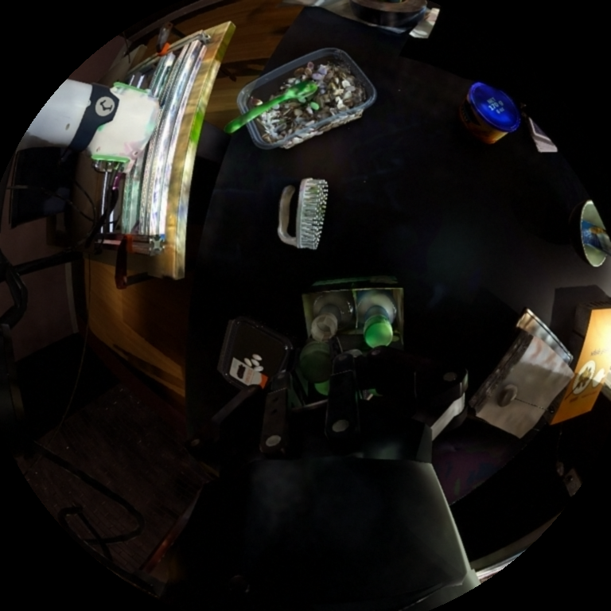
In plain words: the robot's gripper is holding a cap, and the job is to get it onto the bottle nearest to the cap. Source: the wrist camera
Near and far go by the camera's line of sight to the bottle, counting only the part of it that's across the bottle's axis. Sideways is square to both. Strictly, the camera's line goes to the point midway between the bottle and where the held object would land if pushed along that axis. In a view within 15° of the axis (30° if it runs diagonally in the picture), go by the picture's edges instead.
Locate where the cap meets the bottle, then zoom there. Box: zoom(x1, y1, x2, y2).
zoom(290, 310, 390, 410)
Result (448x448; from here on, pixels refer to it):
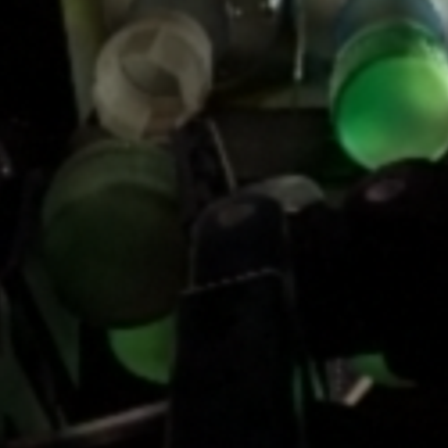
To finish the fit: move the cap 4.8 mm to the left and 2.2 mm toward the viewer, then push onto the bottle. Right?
No. Swing the cap's rear end 9° to the left and 10° away from the viewer, pivoting on its leading end. Then make that move, and slide it straight on.
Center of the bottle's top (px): [142, 100]
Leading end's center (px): [121, 207]
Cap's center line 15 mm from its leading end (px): [121, 247]
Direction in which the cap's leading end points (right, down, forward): [0.04, -0.20, 0.98]
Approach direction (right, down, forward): [0.26, -0.29, 0.92]
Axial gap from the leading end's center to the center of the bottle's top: 35.9 mm
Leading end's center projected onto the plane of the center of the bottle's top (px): [159, 119]
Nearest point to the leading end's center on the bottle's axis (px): [99, 185]
